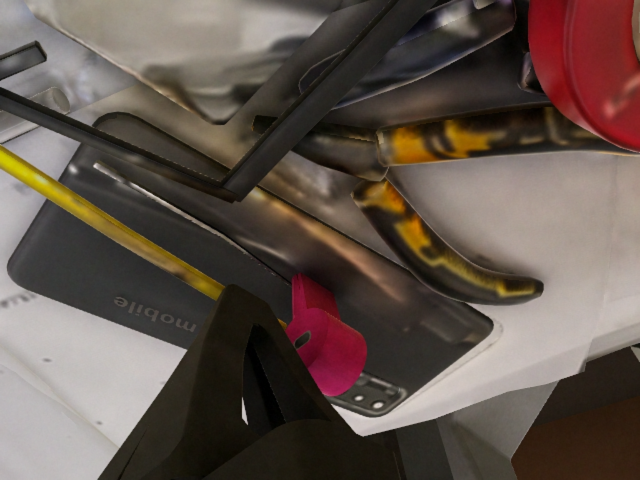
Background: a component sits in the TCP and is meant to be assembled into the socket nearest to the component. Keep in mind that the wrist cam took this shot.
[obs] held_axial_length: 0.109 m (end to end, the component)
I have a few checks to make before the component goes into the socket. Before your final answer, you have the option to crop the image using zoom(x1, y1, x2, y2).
zoom(250, 300, 350, 400)
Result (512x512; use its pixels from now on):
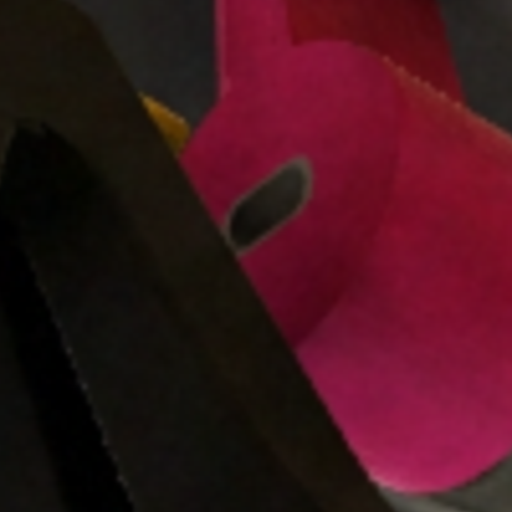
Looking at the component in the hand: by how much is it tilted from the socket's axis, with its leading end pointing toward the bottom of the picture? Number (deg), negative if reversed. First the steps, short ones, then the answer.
Leading end at [163, 154]
10 mm back along its center line: [32, 73]
If it were straight, that would be at [32, 81]
The difference has a component of 6.0 px toward the top of the picture
At about 18.02 px/mm, that's 6.0 / 18.02 = 0.3 mm
Its rear end leans asin(0.3 / 10) = 2° that way, so its leading end points toward the bottom of the picture
=> 2
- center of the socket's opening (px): [266, 207]
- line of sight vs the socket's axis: 55°
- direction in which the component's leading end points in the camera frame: [0.71, 0.53, 0.47]
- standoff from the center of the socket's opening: 8.2 mm
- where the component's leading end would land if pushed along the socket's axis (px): [263, 212]
